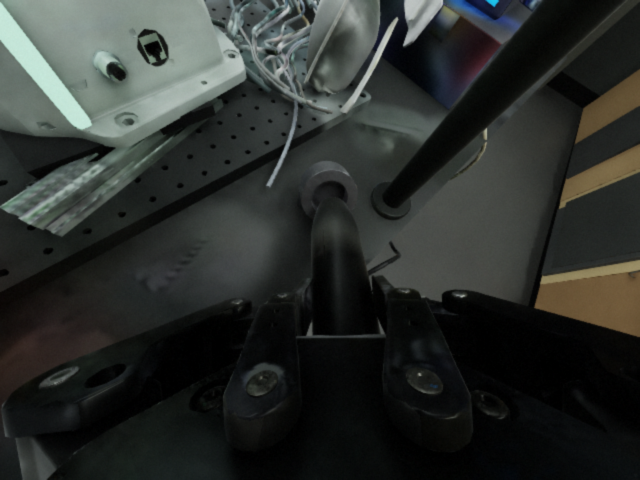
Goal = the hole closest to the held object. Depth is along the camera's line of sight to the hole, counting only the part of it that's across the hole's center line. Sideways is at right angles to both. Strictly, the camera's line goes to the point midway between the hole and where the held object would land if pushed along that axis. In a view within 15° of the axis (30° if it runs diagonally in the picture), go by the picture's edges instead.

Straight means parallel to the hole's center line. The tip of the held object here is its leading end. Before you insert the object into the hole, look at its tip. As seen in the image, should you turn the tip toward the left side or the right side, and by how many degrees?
The left side, 10 degrees
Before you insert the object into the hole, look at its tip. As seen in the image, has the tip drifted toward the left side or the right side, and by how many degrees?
The right side, 10 degrees
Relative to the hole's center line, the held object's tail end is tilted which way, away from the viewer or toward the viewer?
Away
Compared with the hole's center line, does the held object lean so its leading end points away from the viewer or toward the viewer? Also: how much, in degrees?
13° toward
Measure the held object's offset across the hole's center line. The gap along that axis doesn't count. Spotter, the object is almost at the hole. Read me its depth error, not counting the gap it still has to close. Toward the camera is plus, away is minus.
-5.8 mm
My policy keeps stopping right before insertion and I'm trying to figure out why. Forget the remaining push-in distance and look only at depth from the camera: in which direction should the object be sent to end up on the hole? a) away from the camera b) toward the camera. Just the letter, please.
b
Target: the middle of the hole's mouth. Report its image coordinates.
(329, 198)
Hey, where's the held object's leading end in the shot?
(331, 206)
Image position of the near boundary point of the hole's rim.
(323, 182)
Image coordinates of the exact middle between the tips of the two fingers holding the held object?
(342, 292)
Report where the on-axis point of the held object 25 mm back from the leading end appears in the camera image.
(334, 227)
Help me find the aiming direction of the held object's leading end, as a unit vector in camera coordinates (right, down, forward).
[-0.04, -0.79, 0.61]
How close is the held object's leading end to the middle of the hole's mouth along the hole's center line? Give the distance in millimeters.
4.7 mm
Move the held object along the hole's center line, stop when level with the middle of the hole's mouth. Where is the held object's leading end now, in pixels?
(330, 204)
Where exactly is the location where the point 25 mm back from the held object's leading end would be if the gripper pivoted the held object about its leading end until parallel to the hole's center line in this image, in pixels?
(337, 220)
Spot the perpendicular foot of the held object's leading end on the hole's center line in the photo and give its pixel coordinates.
(330, 201)
